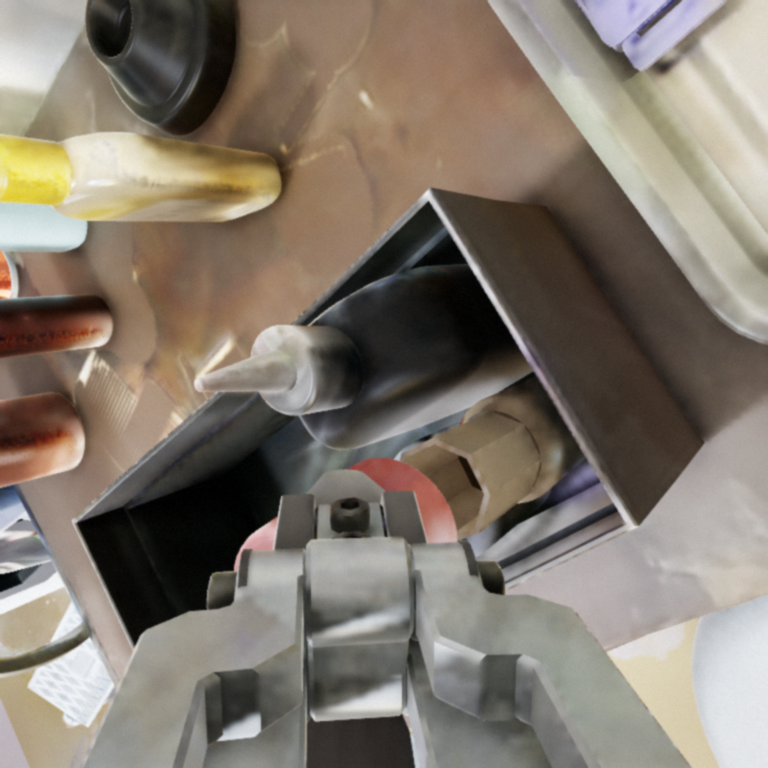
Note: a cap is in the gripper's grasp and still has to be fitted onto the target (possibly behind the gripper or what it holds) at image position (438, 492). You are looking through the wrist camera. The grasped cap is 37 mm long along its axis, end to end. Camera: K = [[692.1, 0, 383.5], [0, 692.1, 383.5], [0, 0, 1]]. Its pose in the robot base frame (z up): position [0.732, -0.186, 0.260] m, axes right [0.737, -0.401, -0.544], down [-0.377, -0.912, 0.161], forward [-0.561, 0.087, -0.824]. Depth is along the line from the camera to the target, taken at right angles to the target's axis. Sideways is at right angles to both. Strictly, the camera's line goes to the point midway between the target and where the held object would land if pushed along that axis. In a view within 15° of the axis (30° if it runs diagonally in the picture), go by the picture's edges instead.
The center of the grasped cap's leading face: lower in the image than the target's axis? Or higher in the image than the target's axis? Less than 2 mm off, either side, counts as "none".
none
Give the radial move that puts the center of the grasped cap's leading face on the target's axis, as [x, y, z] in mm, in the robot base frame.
[3.4, 1.3, 0.0]
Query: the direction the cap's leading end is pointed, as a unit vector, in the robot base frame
[-0.02, 0.08, -1.00]
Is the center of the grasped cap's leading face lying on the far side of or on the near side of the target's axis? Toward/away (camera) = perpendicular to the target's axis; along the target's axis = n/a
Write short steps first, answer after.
Leading end at (393, 523), target at (438, 492)
Gap along the axis ≈ 16.6 mm
Pushed straight on, it lands at (430, 500)
Its miss has a component of 12.2 px to the far side
Scale that way ≈ 3.4 px/mm
Offset = 12.2 / 3.4 = 3.6 mm
Final answer: Far side
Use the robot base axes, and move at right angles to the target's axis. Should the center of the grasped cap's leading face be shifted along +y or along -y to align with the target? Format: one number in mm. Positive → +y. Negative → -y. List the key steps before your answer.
Move toward the bottom of the picture ≈ -0.7 mm, along [0.16, -0.99, 0.00]
Move to the far side ≈ -3.6 mm, along [-0.99, -0.16, 0.00]
y: -0.7 × -0.99 + -3.6 × -0.16 = 1.3 mm
Final answer: 1.3
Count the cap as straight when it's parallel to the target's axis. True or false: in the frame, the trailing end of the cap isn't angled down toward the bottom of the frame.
False
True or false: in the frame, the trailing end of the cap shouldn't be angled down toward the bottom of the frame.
True
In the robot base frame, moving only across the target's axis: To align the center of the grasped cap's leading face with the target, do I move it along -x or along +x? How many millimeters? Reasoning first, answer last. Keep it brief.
Move toward the bottom of the picture ≈ -0.7 mm, along [0.16, -0.99, 0.00]
Move to the far side ≈ -3.6 mm, along [-0.99, -0.16, 0.00]
x: -0.7 × 0.16 + -3.6 × -0.99 = 3.5 mm
Final answer: 3.5 mm +x
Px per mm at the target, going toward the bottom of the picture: 4.2
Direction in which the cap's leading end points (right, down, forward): [0.50, -0.23, 0.84]
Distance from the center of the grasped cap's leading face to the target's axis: 3.6 mm
